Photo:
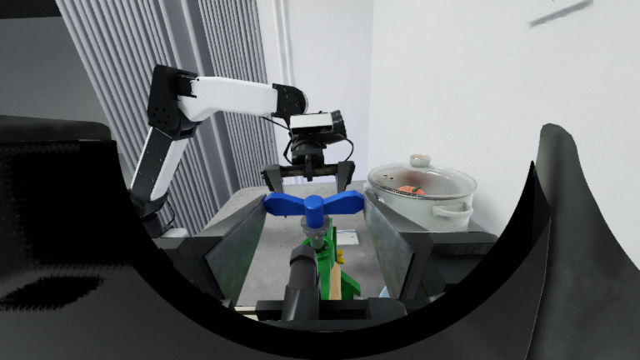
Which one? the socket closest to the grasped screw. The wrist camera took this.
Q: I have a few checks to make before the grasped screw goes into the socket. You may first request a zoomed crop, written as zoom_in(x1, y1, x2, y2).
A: zoom_in(260, 180, 360, 280)
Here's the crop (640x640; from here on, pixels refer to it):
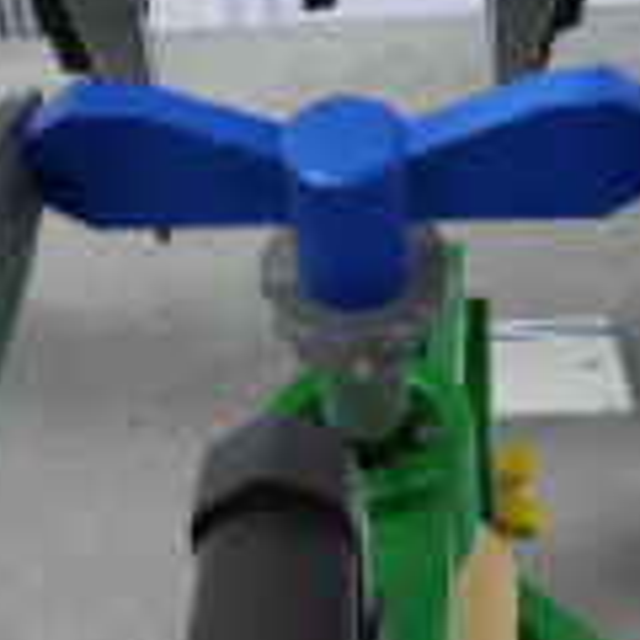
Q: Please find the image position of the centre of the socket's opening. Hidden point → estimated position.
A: [367, 415]
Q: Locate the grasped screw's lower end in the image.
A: [366, 409]
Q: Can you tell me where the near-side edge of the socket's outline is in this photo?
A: [371, 467]
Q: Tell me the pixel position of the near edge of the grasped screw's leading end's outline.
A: [369, 448]
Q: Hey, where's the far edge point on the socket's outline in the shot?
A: [364, 369]
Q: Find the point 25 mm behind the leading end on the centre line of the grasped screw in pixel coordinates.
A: [357, 292]
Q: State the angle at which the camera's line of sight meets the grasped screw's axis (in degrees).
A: 35
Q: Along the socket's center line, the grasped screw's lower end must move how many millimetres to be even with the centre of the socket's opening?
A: 2.7 mm
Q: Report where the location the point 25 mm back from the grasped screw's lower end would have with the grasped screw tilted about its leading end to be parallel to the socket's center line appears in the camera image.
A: [355, 256]
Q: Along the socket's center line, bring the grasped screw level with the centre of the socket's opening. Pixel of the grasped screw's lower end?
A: [367, 425]
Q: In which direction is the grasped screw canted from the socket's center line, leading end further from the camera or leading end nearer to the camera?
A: Further
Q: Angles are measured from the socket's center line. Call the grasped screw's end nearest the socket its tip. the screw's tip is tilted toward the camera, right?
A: no
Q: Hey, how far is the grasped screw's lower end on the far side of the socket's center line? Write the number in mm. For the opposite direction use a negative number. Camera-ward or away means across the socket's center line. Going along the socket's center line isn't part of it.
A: -2.0
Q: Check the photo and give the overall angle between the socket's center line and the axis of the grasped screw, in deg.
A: 15
